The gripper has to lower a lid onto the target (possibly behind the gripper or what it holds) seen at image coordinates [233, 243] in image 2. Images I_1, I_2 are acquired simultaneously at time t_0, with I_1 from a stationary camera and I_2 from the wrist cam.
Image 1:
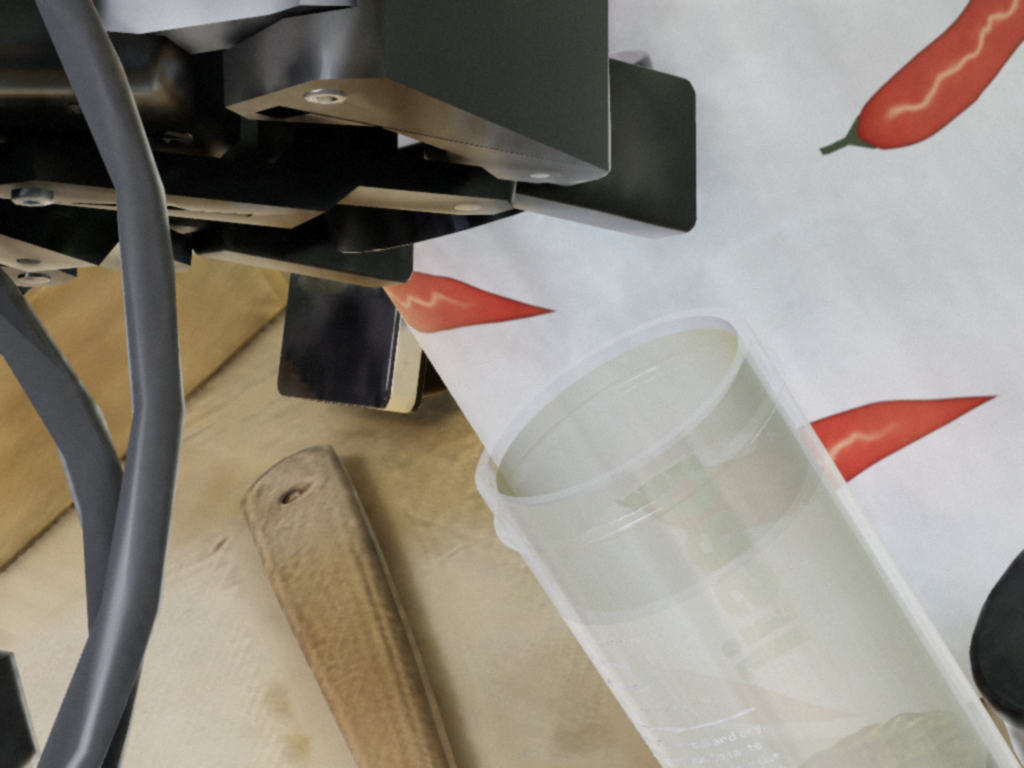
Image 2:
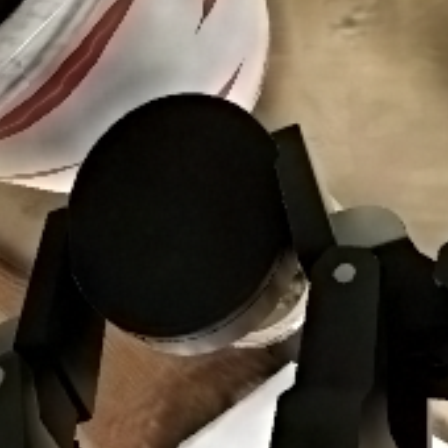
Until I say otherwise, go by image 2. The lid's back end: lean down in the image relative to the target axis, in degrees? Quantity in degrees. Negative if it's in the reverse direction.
-17

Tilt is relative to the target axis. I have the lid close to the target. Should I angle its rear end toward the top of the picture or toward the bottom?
Bottom

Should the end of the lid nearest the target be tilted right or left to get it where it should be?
left

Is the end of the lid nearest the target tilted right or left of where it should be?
right

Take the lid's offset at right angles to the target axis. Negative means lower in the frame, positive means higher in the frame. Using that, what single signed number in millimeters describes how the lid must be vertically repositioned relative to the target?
-4.3 mm

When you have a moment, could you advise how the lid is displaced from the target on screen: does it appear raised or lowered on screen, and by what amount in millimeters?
Raised, 4.3 mm

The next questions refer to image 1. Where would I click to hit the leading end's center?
(506, 192)

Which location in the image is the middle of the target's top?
(611, 404)

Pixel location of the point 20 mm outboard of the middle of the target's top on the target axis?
(541, 295)

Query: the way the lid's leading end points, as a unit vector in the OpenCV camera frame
[0.31, 0.93, 0.18]

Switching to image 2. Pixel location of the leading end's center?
(191, 221)

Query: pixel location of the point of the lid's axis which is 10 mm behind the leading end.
(175, 205)

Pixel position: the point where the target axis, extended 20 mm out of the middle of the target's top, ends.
(211, 243)

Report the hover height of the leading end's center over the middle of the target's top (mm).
35.0

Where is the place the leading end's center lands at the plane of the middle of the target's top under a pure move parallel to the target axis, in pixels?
(231, 226)

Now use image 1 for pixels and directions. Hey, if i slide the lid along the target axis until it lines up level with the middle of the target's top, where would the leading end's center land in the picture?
(629, 386)
